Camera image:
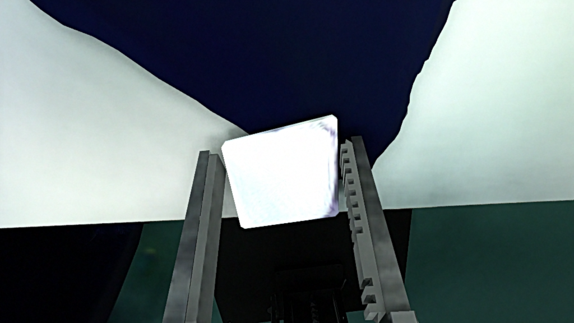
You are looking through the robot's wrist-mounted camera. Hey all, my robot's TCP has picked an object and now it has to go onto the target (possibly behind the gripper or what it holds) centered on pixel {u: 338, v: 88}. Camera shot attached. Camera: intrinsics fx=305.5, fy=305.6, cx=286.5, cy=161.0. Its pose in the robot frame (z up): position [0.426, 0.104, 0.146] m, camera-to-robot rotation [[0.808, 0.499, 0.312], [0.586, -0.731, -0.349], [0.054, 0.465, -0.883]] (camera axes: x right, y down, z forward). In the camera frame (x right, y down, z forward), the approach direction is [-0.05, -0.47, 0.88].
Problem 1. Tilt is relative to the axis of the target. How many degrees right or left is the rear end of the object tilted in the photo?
3° left.

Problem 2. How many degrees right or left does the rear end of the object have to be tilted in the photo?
3° right.

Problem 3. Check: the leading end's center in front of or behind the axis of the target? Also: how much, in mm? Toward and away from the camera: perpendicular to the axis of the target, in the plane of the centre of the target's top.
24 mm behind

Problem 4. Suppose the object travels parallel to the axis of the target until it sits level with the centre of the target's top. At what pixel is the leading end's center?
[284, 169]

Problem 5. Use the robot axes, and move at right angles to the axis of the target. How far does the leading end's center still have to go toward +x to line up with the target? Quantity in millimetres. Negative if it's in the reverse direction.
-3

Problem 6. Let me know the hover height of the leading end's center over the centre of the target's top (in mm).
3

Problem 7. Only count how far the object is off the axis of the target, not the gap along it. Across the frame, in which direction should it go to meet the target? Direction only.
right

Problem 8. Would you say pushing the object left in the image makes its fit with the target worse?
Yes

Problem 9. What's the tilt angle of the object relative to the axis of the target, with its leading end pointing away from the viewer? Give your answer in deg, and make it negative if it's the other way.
3

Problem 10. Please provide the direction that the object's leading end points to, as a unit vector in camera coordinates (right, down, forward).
[0.00, -0.44, 0.90]

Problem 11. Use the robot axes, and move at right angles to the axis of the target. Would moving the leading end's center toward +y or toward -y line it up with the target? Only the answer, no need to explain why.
+y

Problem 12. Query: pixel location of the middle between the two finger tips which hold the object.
[281, 156]

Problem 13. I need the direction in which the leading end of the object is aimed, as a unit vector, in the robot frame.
[0.06, 0.01, -1.00]

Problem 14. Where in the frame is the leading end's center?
[284, 174]

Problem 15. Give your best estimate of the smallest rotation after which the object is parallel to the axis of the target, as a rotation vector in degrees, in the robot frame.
[-1, 4, 0]
